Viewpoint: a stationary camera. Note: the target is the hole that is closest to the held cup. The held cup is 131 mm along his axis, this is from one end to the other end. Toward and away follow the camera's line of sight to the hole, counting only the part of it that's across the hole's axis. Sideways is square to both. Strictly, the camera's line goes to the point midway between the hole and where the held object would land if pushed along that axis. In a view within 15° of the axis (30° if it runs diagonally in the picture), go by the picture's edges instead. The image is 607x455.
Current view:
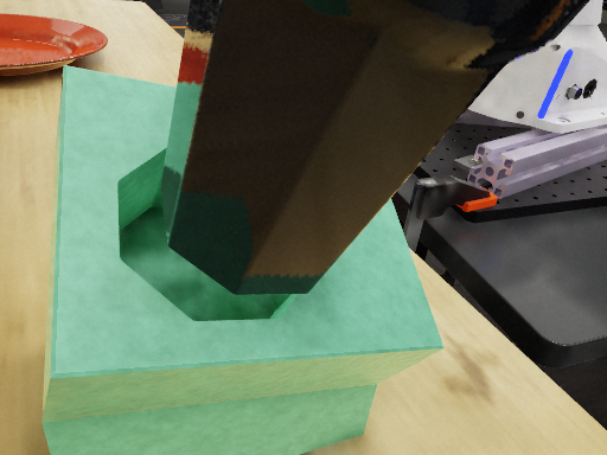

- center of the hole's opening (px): [224, 225]
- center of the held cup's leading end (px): [252, 222]
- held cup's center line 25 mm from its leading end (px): [282, 159]
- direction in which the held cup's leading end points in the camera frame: [-0.38, 0.64, 0.67]
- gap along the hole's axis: 5.9 mm
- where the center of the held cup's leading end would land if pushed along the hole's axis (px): [245, 232]
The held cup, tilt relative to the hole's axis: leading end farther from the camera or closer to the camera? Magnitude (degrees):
6° closer
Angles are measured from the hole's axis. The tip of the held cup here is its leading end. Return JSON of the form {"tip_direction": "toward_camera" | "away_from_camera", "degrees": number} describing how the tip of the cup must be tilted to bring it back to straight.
{"tip_direction": "away_from_camera", "degrees": 6}
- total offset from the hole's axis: 6.4 mm
